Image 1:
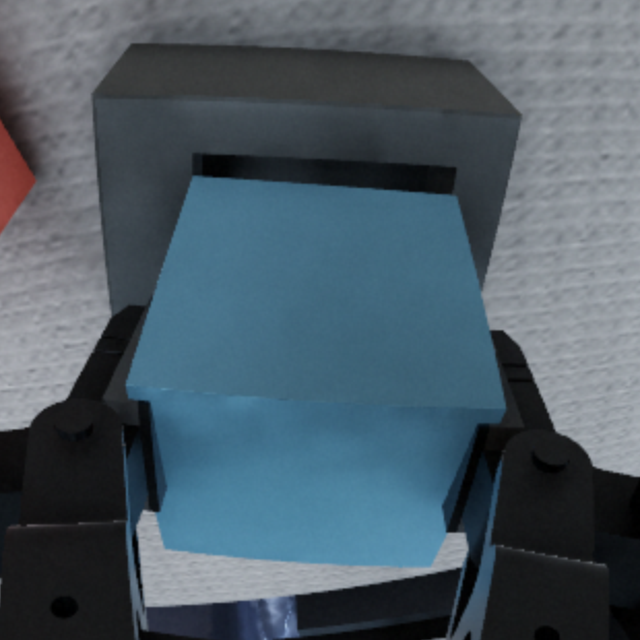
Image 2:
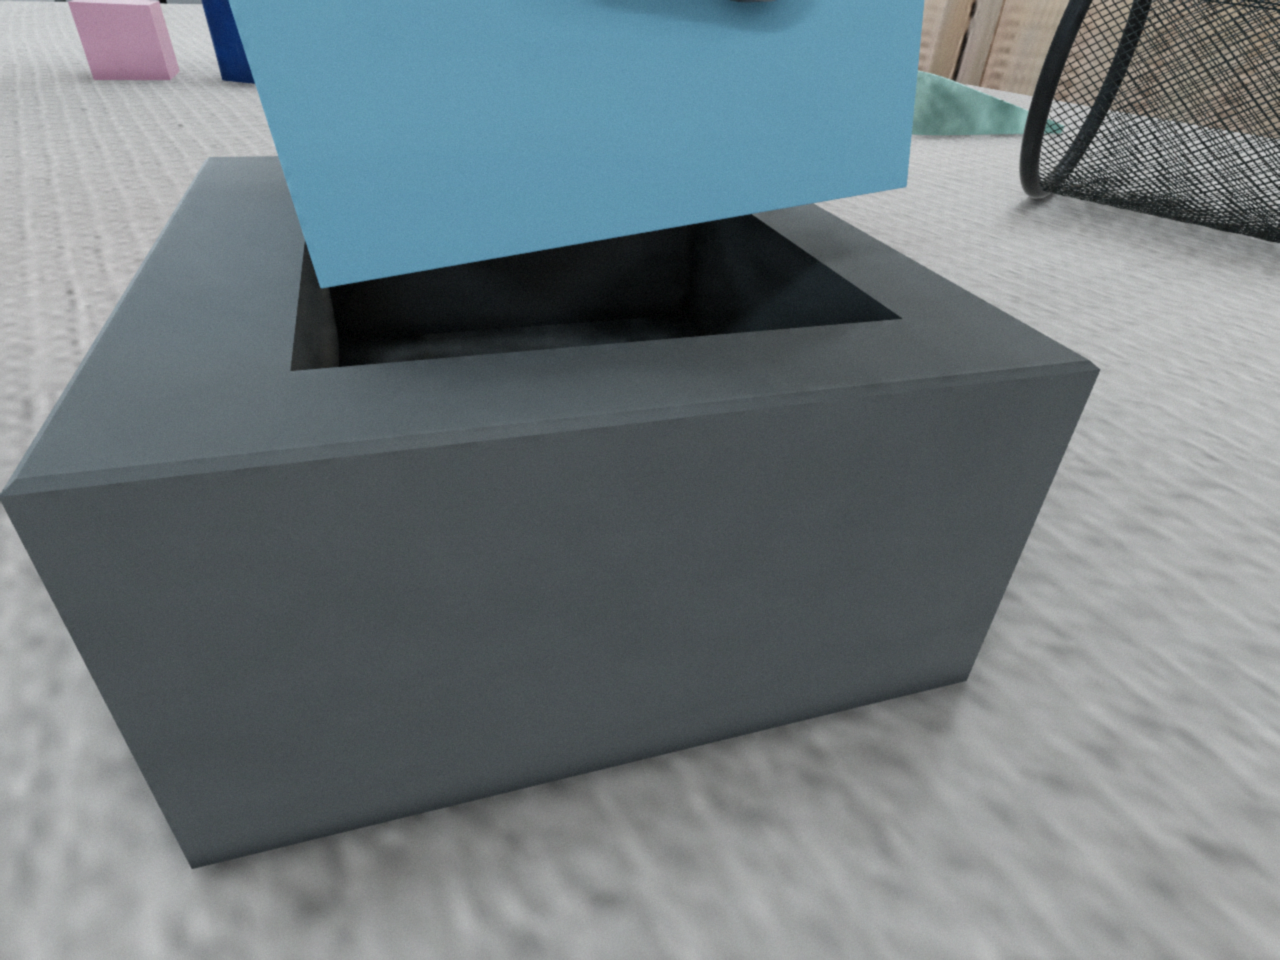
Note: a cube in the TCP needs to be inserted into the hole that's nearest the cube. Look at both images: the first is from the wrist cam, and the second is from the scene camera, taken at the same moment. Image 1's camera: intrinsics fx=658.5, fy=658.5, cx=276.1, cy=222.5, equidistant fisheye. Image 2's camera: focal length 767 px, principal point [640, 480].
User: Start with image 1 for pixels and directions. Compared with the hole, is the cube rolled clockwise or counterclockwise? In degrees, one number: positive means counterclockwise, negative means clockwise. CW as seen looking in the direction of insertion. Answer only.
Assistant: +1

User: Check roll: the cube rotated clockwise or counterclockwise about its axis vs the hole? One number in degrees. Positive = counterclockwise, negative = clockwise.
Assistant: +1

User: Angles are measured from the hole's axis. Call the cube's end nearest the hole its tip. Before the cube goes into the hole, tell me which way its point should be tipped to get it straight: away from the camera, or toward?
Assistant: Away

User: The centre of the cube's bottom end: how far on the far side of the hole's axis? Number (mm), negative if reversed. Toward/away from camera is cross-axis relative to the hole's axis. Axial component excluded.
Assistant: -0.8

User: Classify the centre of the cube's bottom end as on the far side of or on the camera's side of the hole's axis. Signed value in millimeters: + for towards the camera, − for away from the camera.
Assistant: +0.8

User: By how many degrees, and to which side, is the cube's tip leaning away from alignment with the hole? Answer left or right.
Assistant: 6 degrees, right
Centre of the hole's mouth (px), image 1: [316, 272]
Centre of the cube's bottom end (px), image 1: [316, 286]
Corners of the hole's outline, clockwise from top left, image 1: [192, 153], [457, 165], [415, 366], [196, 361]
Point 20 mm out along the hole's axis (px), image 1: [323, 330]
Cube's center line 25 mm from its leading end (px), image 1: [312, 377]
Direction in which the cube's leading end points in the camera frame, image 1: [0.08, -0.59, 0.81]
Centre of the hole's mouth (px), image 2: [562, 243]
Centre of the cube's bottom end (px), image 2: [568, 183]
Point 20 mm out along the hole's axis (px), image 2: [561, 37]
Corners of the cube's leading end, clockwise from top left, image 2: [329, 180], [697, 127], [910, 186], [320, 289]
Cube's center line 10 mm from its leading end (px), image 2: [554, 79]
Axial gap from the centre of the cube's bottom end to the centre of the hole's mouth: 6.3 mm
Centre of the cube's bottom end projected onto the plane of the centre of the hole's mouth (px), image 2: [568, 241]
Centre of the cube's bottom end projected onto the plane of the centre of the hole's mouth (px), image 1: [315, 269]

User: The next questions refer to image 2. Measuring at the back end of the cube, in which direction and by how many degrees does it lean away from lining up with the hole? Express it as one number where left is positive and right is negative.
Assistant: +8°

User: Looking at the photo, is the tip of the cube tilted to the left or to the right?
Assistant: To the right.
